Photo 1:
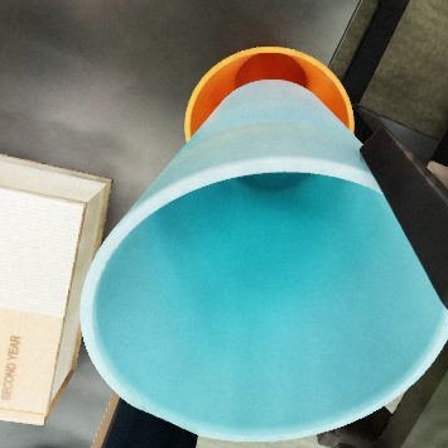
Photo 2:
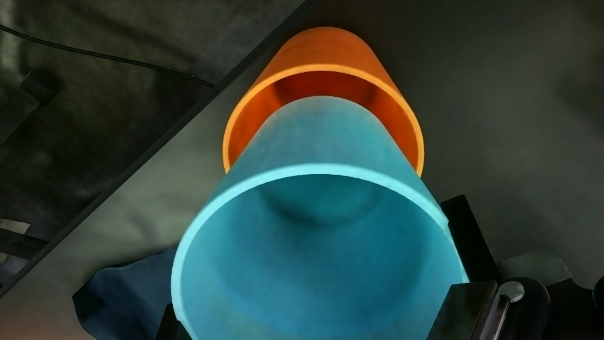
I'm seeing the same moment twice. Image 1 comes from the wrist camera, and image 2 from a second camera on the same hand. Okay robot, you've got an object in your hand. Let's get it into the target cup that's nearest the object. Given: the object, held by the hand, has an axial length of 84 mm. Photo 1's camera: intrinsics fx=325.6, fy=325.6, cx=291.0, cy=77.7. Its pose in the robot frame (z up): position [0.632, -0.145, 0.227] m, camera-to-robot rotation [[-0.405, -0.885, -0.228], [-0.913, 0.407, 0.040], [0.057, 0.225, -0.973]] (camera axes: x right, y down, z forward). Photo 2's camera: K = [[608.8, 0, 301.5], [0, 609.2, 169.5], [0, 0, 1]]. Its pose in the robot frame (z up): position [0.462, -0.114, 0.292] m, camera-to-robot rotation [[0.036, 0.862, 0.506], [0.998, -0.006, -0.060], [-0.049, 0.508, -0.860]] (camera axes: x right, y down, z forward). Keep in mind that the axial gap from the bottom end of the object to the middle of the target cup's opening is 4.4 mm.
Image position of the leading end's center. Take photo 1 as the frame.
(271, 136)
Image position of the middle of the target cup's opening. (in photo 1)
(270, 131)
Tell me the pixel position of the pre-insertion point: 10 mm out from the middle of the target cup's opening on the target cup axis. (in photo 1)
(270, 139)
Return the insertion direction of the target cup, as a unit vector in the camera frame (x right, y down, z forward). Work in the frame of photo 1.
[-0.06, -0.22, 0.97]
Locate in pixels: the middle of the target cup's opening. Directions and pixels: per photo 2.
(322, 159)
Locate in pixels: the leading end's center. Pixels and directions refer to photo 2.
(322, 163)
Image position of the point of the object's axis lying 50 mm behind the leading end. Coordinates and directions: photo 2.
(321, 232)
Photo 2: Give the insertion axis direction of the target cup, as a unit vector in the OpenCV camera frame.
[0.05, -0.51, 0.86]
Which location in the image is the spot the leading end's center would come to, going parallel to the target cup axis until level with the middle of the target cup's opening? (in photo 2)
(322, 157)
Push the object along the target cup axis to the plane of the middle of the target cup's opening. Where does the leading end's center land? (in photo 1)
(271, 132)
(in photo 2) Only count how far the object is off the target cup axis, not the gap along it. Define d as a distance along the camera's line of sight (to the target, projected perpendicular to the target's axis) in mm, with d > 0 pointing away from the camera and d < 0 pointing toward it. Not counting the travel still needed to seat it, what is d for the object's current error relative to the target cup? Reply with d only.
-1
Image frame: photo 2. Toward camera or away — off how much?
1 mm toward the camera.
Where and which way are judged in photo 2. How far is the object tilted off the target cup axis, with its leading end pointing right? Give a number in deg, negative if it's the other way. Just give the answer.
-1
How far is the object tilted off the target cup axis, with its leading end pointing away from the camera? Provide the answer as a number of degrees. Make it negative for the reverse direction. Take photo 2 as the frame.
5
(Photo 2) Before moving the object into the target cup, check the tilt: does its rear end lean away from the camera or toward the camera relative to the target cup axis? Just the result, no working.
Toward
